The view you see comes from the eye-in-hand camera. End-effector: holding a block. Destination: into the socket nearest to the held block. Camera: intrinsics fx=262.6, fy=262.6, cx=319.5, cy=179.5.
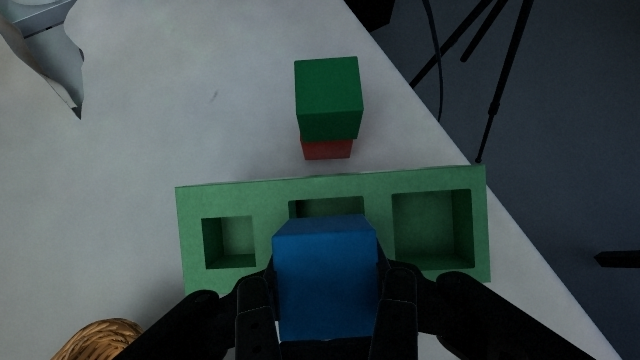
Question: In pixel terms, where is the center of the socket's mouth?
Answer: [328, 236]

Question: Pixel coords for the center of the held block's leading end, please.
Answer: [328, 254]

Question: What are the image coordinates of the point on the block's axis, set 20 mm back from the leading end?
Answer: [327, 265]

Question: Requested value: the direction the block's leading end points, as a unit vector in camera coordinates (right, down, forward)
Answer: [0.04, -0.02, 1.00]

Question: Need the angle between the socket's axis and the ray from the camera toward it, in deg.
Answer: 15

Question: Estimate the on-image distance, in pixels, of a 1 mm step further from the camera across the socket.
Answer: 1.5

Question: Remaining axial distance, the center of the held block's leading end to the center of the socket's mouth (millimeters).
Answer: Unclear when looking along the axis: probably 0 to 15 mm. A side view would help.

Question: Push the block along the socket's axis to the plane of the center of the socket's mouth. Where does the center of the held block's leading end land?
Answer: [328, 253]

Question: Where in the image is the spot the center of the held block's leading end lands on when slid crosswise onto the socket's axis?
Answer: [328, 238]

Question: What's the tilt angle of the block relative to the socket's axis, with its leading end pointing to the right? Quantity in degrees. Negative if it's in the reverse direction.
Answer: -1

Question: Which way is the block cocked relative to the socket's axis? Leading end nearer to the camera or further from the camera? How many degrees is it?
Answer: 2° further

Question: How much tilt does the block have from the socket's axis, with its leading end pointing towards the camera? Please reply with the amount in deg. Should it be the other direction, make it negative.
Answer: -2

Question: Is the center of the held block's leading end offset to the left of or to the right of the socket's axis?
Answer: right

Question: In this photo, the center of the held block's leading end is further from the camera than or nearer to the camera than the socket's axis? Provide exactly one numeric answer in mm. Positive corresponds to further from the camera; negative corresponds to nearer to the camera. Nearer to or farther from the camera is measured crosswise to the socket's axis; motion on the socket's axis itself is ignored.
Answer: 10.7

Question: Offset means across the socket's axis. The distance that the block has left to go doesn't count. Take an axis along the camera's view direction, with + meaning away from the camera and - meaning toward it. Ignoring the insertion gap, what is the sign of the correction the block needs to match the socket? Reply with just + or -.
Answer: -
